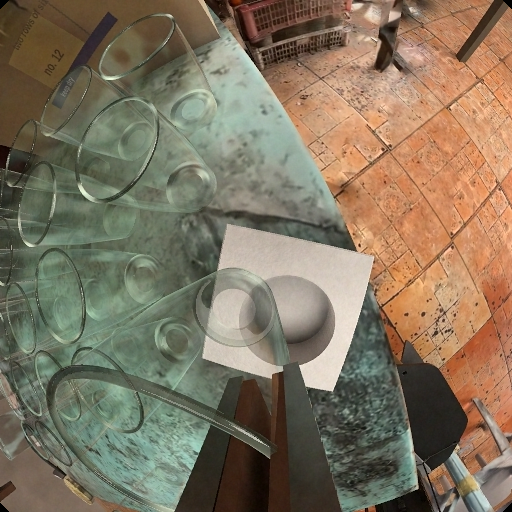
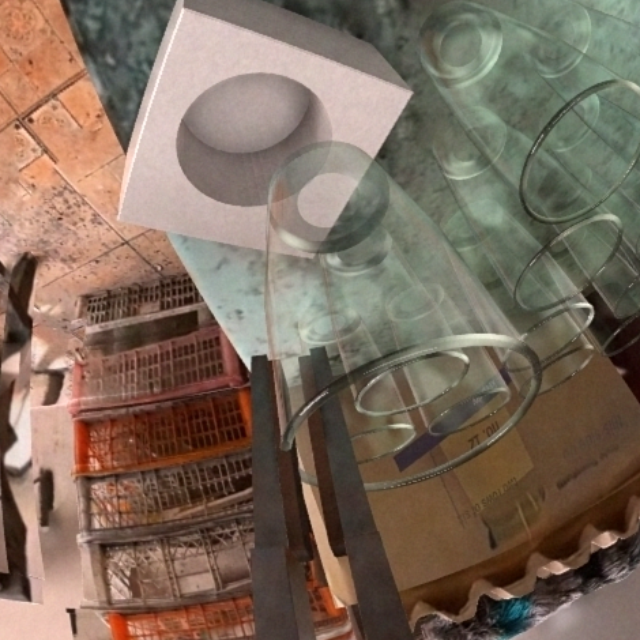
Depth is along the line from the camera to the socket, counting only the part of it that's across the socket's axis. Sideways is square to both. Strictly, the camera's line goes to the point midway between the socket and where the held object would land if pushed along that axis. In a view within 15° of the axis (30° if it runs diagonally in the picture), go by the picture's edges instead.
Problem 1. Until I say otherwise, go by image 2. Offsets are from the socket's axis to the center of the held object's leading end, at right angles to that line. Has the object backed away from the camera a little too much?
Yes
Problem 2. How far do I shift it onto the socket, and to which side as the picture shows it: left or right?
20.1 mm to the left
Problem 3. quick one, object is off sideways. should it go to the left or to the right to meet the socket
to the left
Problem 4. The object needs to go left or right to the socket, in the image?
Left
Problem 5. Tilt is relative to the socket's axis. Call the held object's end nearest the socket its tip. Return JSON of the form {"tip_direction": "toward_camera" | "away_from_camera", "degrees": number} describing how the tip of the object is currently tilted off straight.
{"tip_direction": "away_from_camera", "degrees": 9}
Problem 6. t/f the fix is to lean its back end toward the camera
false
